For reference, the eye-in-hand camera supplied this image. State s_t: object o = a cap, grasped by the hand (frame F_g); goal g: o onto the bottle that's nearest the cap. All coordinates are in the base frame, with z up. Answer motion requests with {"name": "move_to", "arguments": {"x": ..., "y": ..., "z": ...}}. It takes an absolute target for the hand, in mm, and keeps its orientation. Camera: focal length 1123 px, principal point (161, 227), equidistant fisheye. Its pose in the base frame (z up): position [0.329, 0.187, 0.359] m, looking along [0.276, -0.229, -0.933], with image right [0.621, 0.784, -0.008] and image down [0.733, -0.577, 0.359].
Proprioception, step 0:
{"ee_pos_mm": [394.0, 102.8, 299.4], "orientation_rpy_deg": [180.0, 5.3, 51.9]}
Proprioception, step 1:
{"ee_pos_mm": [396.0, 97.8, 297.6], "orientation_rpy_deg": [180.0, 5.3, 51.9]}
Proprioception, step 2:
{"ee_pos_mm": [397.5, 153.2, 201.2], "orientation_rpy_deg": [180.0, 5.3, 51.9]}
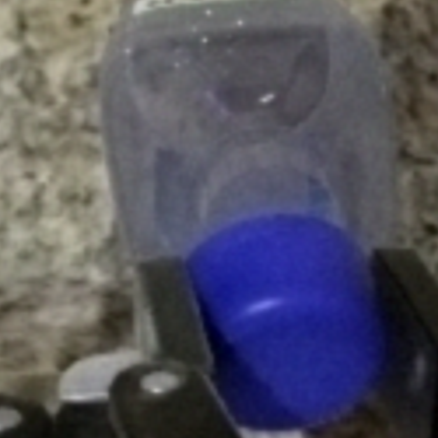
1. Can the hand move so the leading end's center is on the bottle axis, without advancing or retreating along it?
{"name": "move_to", "arguments": {"x": 400.8, "y": 154.1, "z": 201.2}}

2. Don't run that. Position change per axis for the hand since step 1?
[1.5, 55.4, -96.4]

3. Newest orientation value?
[180.0, 5.3, 51.9]

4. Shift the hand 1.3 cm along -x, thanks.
{"name": "move_to", "arguments": {"x": 384.5, "y": 153.2, "z": 201.2}}
